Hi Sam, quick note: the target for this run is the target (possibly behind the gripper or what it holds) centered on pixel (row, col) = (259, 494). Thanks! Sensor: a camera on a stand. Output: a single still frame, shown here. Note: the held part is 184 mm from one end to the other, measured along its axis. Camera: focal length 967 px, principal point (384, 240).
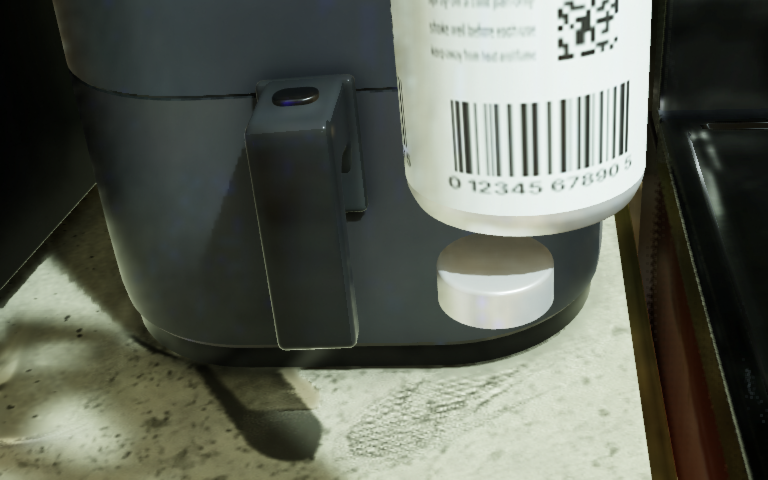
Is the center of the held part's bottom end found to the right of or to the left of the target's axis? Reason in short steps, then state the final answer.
Leading end at (523, 186), target at (494, 259)
Gap along the axis ≈ 11.2 mm
Pushed straight on, it lands at (524, 228)
Its miss has a component of 29.9 px to the right
Scale that way ≈ 4.44 px/mm
Offset = 29.9 / 4.44 = 6.7 mm
Answer: Right
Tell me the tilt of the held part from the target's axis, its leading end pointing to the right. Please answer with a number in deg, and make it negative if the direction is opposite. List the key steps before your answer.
Leading end at (523, 186)
30 mm back along its center line: (520, 58)
If it were straight, that would be at (522, 60)
The difference has a component of 2.4 px to the left
At about 4.78 px/mm, that's 2.4 / 4.78 = 0.5 mm
Its top leans asin(0.5 / 30) = 1° that way, so its leading end points to the right
Answer: 1
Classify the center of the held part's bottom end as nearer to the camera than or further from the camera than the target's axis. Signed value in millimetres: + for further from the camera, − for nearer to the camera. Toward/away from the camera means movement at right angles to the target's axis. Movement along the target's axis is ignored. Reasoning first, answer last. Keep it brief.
Leading end at (523, 186), target at (494, 259)
Gap along the axis ≈ 11.2 mm
Pushed straight on, it lands at (524, 228)
Its miss has a component of 30.1 px further from the camera
Scale that way ≈ 2.29 px/mm
Offset = 30.1 / 2.29 = 13.1 mm
Answer: 13.1
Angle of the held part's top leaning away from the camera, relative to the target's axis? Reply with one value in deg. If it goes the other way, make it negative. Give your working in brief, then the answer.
If it were straight, the held part would be seen about 62° from end-on
It's seen about 65° from end-on
Its top leans 65 - 62 = 3° further from the camera, so its leading end points nearer to the camera
Answer: 3
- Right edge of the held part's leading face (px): (637, 181)
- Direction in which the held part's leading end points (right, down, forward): [0.09, 0.88, 0.47]
